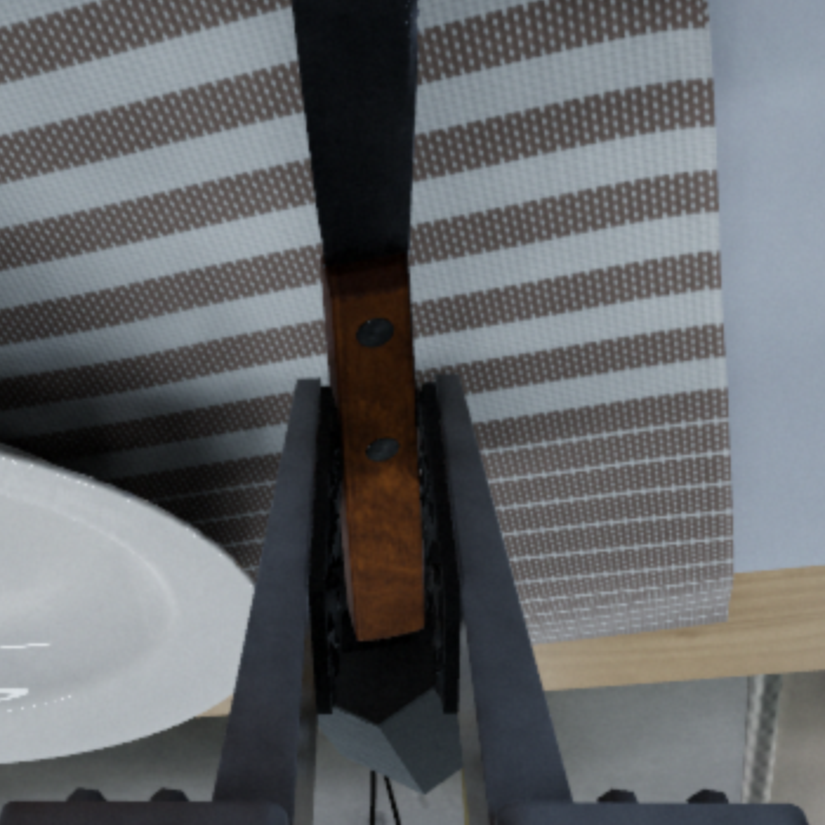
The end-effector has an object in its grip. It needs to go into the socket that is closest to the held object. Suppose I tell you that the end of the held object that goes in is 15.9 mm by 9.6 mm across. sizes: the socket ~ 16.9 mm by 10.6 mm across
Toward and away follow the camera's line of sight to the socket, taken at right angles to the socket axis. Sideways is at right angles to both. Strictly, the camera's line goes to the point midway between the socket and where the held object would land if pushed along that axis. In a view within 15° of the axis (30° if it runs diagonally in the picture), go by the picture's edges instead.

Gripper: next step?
Swing the object's rear end 14 degrees left and 7 degrees to the far side, pivoting on its leading end. Twist it 13 degrees clockwise, as seen from its rear end. Move the object 2.8 mm left and 3.4 mm to the far side. Then slide it straight in.

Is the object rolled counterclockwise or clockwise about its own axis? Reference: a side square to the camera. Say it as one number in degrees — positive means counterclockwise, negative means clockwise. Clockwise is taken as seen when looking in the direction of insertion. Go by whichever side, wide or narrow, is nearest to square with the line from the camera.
+11

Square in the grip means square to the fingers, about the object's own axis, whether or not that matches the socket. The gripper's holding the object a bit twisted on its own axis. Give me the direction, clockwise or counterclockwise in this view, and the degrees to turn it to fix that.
Clockwise, 12°

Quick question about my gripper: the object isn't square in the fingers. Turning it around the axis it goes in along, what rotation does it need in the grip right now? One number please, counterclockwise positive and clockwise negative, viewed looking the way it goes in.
-12°

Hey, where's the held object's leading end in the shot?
[388, 618]

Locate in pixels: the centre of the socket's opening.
[378, 626]

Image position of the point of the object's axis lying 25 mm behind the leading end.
[384, 550]

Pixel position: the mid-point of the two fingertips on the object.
[379, 437]

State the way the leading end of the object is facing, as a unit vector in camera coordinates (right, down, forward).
[0.10, 0.70, 0.71]

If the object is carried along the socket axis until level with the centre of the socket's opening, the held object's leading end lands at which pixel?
[396, 631]

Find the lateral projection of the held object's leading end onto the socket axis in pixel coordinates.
[370, 614]

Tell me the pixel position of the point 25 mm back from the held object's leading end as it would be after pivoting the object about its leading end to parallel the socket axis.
[350, 552]
